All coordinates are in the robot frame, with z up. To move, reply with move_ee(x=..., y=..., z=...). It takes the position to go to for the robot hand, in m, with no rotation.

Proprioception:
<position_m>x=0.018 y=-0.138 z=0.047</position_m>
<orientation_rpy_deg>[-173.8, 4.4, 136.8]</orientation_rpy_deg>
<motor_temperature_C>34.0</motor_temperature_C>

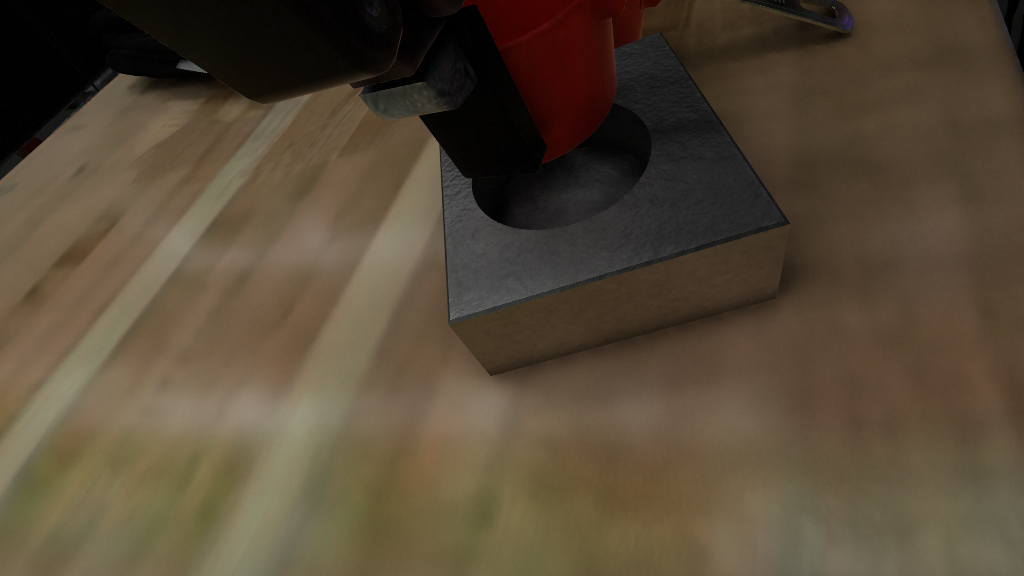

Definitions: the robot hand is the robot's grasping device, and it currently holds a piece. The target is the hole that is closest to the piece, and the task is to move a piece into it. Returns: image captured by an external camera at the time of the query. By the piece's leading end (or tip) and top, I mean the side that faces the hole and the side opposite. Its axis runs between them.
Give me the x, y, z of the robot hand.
x=0.018 y=-0.138 z=0.047

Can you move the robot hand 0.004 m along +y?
move_ee(x=0.018, y=-0.134, z=0.047)
